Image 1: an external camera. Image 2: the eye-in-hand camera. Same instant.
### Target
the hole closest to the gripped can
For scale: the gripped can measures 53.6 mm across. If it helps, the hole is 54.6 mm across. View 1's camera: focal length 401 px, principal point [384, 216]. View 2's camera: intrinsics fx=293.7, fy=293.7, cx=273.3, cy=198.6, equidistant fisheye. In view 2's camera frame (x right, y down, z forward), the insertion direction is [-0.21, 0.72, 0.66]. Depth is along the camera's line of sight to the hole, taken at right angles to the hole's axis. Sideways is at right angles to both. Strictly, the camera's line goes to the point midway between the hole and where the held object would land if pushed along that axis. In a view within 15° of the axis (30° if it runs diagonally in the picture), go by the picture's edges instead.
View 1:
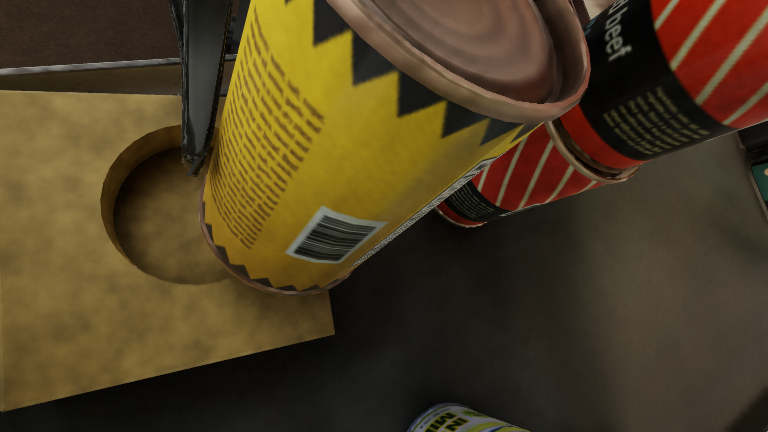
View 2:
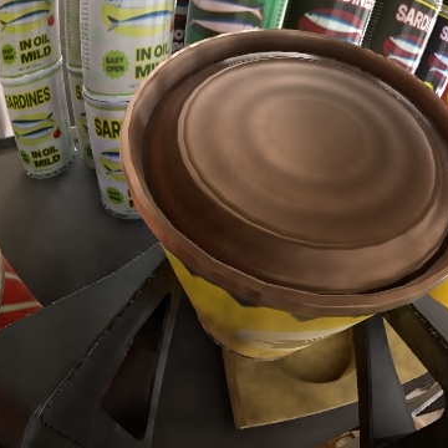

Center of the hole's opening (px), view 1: [199, 201]
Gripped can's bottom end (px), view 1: [291, 213]
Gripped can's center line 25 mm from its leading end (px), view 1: [317, 173]
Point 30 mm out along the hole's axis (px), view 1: [198, 173]
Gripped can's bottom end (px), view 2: [263, 292]
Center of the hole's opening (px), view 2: [315, 324]
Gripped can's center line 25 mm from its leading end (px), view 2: [270, 270]
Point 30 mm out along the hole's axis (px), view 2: [341, 293]
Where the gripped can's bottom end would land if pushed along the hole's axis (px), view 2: [255, 311]
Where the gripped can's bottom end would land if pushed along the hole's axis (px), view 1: [281, 224]

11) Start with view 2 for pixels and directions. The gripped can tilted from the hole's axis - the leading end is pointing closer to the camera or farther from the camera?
Farther

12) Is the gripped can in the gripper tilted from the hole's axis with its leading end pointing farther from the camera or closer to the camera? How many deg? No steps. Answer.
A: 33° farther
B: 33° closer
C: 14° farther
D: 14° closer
C

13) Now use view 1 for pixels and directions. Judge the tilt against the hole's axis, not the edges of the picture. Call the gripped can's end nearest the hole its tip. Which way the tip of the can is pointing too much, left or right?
It points too much to the left.

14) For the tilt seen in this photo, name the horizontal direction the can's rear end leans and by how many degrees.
Right, 5°
